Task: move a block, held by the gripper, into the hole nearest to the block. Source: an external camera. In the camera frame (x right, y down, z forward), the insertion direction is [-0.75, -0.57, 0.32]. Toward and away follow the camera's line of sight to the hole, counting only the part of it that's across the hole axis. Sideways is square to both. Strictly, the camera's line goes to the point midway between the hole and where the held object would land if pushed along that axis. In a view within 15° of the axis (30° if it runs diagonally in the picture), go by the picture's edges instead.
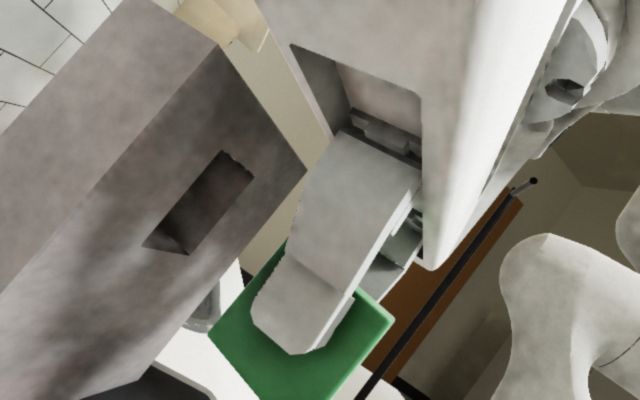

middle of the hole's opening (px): [204, 207]
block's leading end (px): [265, 285]
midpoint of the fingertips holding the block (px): [304, 337]
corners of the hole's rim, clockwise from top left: [222, 148], [255, 176], [189, 255], [139, 246]
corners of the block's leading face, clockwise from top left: [289, 232], [314, 246], [245, 329], [204, 334]
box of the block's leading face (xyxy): [204, 232, 314, 334]
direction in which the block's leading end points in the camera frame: [-0.72, -0.57, 0.38]
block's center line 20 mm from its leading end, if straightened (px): [311, 328]
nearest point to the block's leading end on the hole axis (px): [273, 268]
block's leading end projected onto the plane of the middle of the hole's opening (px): [199, 224]
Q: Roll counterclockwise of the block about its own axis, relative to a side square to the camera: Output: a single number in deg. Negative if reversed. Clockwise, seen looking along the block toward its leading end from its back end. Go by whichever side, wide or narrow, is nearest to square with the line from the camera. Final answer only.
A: 13
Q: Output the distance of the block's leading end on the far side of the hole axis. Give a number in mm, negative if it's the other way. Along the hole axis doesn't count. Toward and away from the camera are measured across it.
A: 5.9
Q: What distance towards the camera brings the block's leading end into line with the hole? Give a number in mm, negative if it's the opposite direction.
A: 5.9
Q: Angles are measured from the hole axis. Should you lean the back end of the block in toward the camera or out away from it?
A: away
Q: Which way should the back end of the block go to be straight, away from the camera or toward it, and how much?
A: Away from the camera, 3 degrees.
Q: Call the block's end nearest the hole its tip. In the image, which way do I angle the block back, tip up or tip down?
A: Tip down
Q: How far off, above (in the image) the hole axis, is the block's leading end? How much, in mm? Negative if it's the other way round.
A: -5.3
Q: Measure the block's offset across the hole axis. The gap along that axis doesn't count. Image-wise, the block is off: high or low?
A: Low
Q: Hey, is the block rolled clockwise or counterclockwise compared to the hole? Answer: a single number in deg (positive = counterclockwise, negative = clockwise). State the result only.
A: 0
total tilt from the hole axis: 4°
